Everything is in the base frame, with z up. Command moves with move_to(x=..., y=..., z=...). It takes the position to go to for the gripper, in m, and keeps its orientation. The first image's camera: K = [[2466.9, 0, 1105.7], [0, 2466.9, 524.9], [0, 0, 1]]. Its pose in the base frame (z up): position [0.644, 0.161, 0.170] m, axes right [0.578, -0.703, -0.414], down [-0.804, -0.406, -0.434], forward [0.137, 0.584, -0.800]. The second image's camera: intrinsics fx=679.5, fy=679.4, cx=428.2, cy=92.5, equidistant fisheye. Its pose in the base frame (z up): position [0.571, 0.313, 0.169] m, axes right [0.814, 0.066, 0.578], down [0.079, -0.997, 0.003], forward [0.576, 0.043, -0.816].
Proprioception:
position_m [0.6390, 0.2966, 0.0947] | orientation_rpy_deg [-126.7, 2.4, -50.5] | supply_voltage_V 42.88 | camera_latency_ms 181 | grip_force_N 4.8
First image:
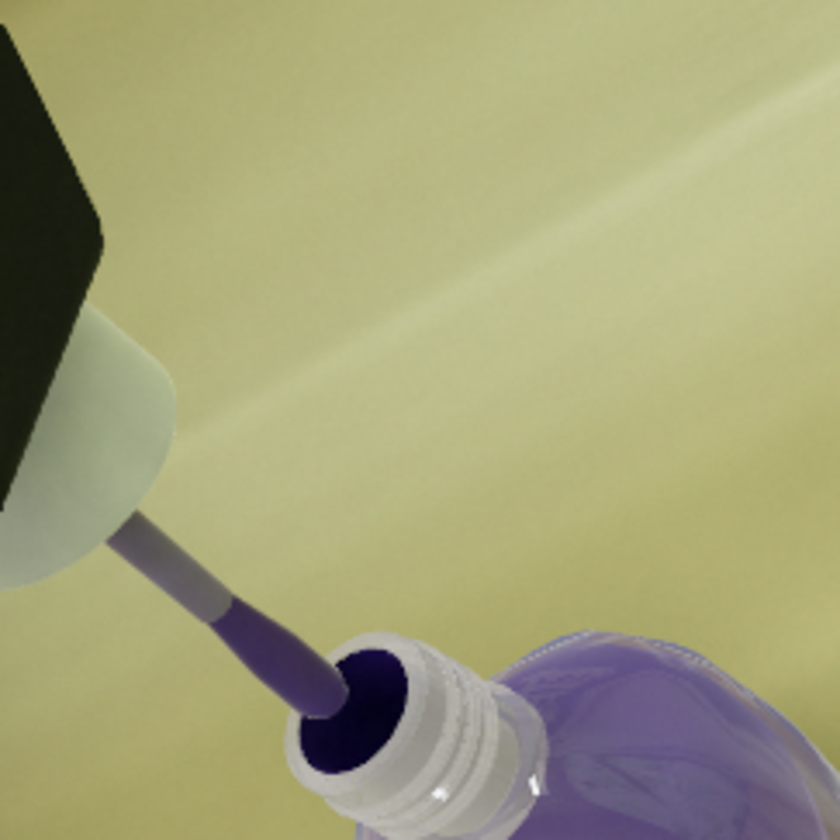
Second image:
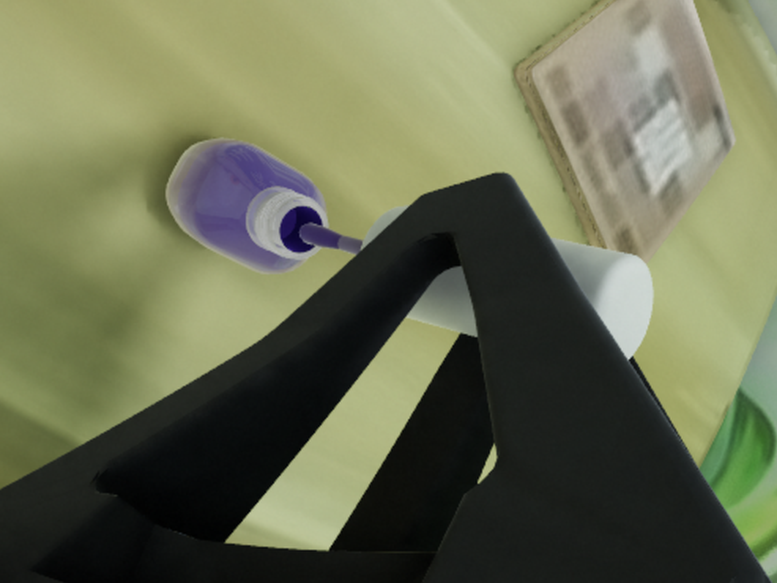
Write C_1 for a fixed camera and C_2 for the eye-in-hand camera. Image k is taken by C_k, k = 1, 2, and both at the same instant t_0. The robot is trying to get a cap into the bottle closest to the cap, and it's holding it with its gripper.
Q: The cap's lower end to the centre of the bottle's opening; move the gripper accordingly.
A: move_to(x=0.6392, y=0.2967, z=0.0926)
